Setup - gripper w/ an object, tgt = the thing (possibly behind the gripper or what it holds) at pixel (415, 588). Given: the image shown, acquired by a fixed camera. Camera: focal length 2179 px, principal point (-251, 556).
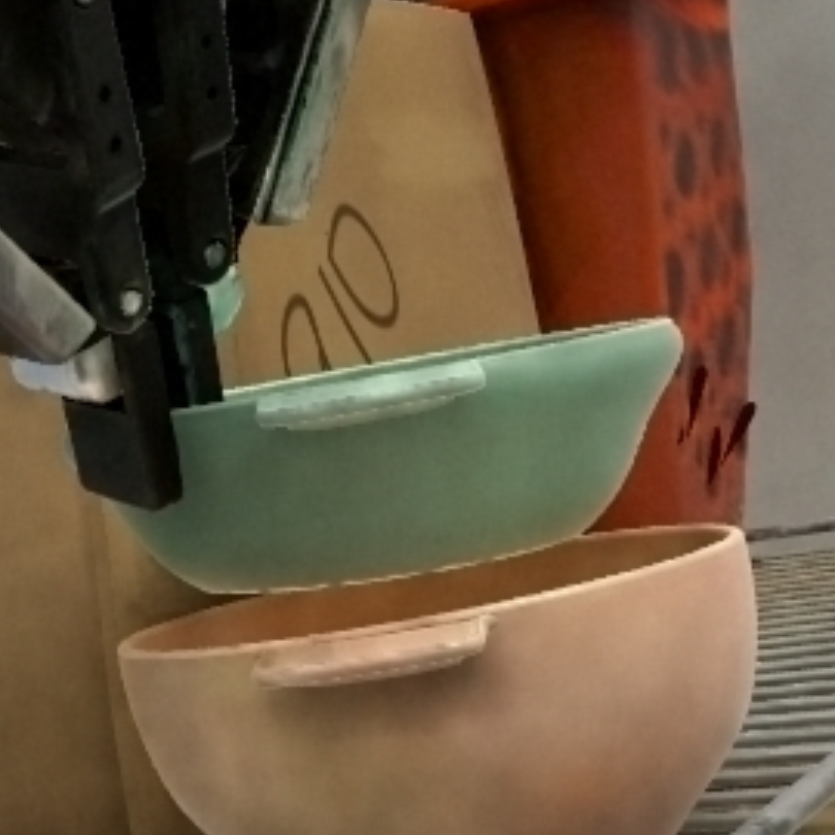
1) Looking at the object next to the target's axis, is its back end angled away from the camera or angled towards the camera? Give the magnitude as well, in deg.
Towards, 2°
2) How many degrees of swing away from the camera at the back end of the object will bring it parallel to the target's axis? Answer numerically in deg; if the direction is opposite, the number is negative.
+2
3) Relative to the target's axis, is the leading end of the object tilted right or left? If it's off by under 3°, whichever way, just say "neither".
neither
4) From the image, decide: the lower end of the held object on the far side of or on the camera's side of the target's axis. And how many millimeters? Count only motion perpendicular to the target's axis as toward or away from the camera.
Can't tell exactly from this view: probably between 6.0 mm to the camera's side and 22.0 mm to the far side. I'd look again from closer, or from another side.
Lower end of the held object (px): (388, 558)
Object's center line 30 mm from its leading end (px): (363, 412)
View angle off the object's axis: 84°
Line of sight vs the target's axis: 85°
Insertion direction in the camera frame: [0.21, 0.98, 0.02]
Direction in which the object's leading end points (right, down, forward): [0.18, 0.98, 0.05]
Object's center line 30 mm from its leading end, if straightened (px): (358, 413)
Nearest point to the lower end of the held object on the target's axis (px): (409, 558)
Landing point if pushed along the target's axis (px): (394, 586)
